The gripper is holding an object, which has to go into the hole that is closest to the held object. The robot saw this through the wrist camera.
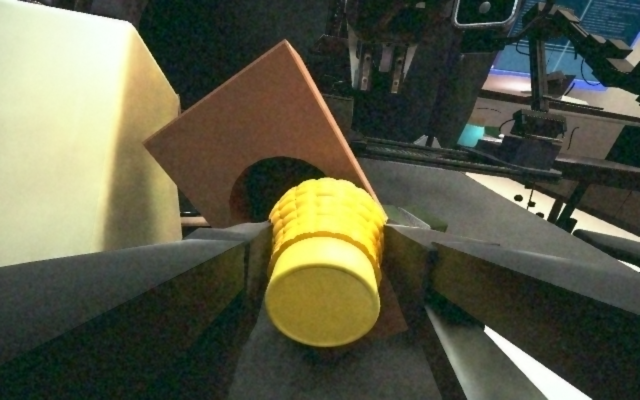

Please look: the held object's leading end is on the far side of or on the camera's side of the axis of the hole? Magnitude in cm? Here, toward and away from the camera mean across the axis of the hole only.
0.05 cm to the far side
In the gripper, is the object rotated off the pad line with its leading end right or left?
right
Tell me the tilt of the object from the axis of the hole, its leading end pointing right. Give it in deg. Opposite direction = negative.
1
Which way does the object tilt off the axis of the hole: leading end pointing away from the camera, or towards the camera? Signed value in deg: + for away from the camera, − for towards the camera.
-1
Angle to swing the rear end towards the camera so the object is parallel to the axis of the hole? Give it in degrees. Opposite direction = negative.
1
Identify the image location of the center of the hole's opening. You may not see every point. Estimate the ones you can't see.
(284, 211)
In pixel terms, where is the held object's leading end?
(326, 227)
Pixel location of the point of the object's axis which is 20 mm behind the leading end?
(324, 263)
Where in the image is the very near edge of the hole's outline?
(293, 157)
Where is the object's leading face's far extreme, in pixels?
(316, 270)
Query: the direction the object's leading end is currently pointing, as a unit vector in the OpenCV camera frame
[0.06, -0.40, 0.91]
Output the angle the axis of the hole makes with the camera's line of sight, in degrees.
27
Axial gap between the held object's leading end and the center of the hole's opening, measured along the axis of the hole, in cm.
0.52 cm
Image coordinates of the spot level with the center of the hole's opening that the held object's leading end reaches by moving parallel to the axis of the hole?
(327, 221)
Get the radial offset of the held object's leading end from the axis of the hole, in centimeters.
1.60
